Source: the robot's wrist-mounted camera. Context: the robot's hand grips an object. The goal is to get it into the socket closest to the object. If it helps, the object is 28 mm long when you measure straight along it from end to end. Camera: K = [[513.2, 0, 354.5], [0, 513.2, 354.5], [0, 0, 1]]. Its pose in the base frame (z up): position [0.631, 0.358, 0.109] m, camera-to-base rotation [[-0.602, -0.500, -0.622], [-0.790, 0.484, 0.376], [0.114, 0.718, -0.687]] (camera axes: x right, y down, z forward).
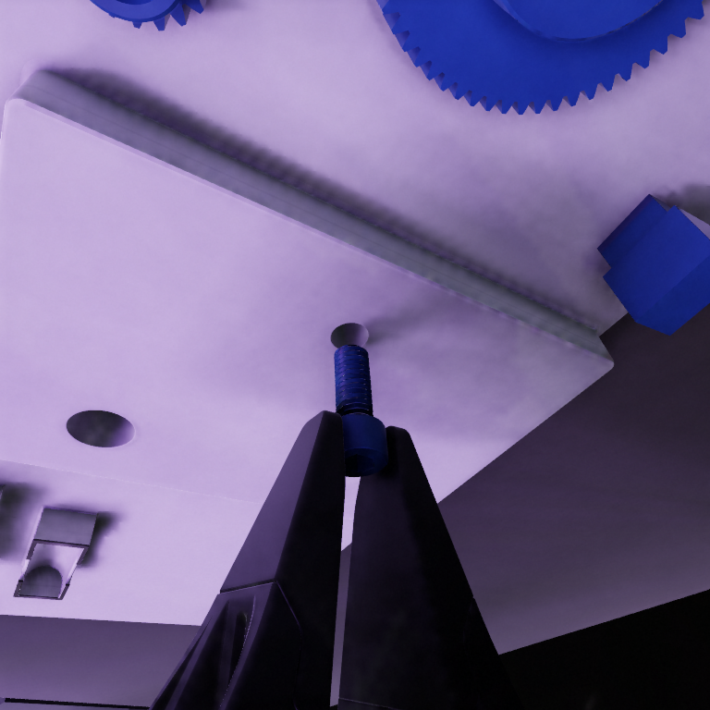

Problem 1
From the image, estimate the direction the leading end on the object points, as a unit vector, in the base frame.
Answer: [0.03, -0.09, -1.00]

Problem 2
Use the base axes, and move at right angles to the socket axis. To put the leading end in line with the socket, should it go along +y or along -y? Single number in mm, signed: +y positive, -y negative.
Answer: -0.5

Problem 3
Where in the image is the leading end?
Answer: (351, 354)

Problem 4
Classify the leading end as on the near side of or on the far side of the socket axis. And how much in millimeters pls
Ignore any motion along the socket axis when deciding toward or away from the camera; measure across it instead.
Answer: 0.5 mm to the far side

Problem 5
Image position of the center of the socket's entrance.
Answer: (349, 337)

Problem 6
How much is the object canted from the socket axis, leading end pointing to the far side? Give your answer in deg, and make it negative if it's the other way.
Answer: -4

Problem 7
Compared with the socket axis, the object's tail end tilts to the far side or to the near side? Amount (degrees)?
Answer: 4° to the far side

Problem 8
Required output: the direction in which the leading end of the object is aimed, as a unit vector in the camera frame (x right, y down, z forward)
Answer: [-0.06, -0.77, 0.63]

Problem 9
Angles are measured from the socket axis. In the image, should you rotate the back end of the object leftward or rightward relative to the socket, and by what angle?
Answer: Rightward, 4°

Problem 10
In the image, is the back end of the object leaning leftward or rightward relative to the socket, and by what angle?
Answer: Leftward, 4°

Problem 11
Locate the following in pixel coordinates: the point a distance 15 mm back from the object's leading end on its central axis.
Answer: (354, 407)

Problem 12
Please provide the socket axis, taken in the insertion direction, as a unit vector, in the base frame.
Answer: [0.00, 0.00, -1.00]

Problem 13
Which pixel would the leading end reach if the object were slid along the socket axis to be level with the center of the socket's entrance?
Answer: (348, 338)
